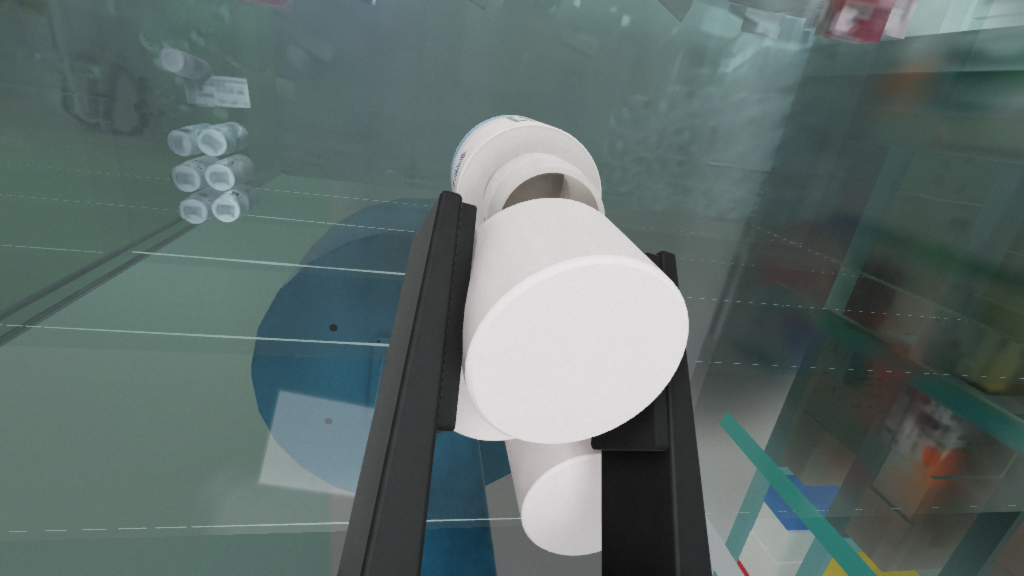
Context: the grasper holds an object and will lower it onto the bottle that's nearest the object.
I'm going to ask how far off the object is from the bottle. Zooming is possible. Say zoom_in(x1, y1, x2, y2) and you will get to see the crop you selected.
zoom_in(310, 40, 670, 400)
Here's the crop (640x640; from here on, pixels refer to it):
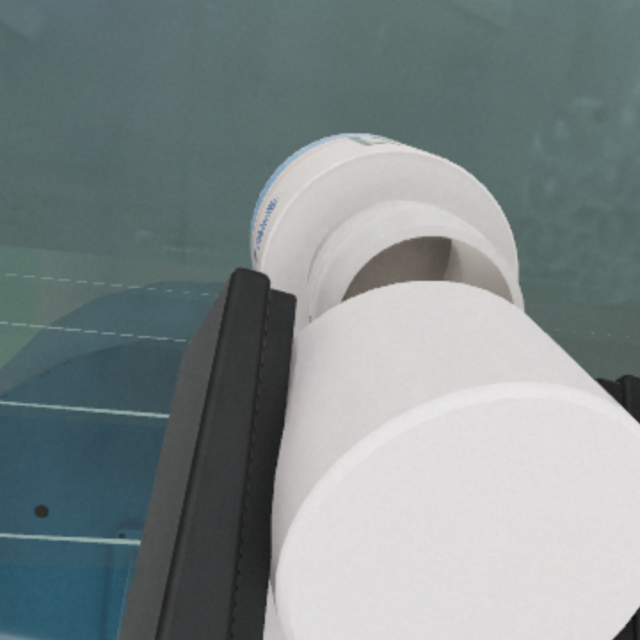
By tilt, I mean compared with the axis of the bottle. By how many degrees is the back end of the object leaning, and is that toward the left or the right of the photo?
4.2°, toward the right.
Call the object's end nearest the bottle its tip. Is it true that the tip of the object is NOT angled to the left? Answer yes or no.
no
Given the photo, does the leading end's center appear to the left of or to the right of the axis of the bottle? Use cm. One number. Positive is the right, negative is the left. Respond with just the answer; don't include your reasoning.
-0.41
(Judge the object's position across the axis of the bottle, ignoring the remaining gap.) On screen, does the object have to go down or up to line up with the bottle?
Up
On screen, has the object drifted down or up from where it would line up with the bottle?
Down
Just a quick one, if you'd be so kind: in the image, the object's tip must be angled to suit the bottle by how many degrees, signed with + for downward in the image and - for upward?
+7.6°
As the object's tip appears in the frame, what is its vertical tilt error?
Tip tilted up
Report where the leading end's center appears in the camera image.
(409, 437)
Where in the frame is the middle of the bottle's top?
(426, 328)
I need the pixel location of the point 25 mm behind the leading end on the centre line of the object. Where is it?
(479, 564)
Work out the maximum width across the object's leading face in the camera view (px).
332 px
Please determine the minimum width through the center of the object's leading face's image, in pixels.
273 px
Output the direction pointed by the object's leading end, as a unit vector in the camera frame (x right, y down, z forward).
[-0.23, -0.50, 0.84]
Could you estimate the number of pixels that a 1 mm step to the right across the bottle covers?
7.6
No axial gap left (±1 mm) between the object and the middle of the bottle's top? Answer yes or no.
no
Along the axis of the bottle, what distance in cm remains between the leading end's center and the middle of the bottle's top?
0.96 cm
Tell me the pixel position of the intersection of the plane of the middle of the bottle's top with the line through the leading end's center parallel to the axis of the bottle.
(394, 409)
